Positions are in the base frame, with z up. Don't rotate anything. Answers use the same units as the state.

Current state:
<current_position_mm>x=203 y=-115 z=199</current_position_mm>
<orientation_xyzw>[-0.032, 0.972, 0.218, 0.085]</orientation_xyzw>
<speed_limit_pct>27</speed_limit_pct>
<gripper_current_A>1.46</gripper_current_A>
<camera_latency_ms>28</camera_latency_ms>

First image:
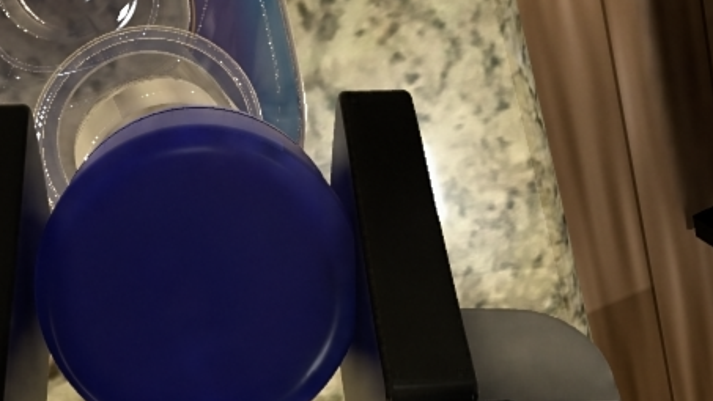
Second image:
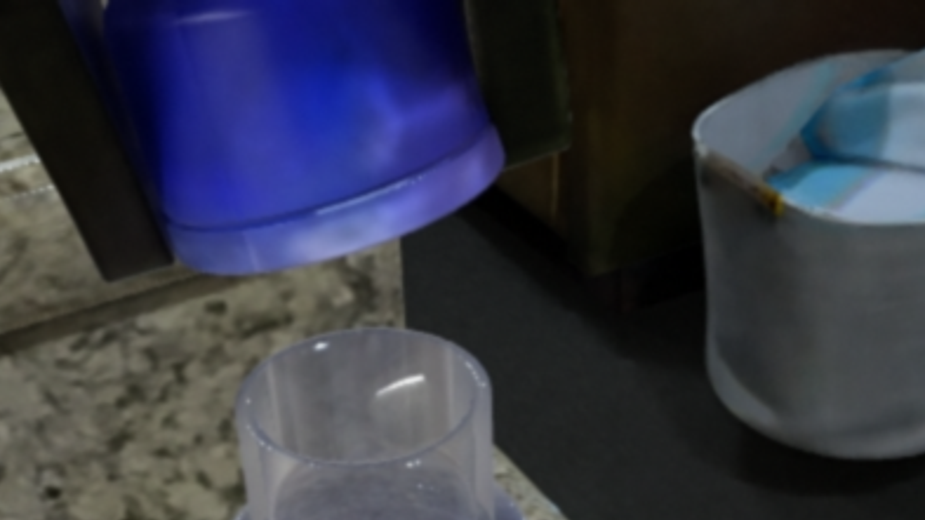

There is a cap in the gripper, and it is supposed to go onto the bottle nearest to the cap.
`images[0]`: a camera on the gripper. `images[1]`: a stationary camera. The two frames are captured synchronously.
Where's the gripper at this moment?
x=203 y=-115 z=199
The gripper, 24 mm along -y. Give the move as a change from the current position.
x=0 y=-24 z=0
